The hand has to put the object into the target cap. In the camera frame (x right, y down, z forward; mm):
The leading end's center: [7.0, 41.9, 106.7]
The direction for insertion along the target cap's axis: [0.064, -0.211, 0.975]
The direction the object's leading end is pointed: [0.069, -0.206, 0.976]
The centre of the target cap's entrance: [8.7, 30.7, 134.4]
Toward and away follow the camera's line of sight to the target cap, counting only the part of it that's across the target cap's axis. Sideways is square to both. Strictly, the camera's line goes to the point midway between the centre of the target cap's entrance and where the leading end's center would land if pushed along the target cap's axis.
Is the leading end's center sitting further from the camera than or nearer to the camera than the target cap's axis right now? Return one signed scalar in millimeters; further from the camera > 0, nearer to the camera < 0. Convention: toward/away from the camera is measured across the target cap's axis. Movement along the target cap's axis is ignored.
5.0
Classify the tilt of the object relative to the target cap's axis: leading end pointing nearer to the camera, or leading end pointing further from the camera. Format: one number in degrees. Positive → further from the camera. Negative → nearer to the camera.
0
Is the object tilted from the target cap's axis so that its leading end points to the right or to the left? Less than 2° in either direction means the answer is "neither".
neither
